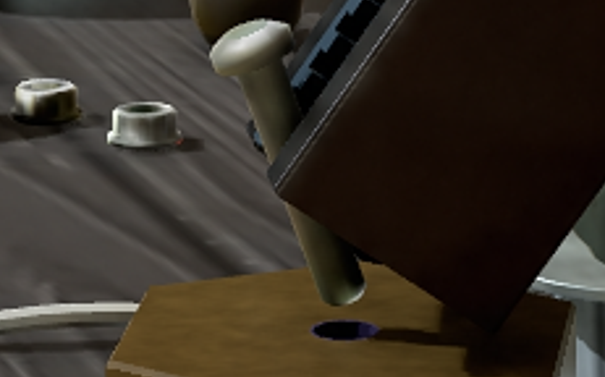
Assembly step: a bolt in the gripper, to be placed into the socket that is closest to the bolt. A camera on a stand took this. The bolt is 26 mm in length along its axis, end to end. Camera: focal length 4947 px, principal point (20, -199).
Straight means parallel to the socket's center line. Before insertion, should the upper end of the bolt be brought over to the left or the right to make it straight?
right

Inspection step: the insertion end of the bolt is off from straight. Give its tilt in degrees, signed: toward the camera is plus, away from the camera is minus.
-3°

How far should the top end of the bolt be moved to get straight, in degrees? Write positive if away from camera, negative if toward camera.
+3°

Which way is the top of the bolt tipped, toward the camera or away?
toward
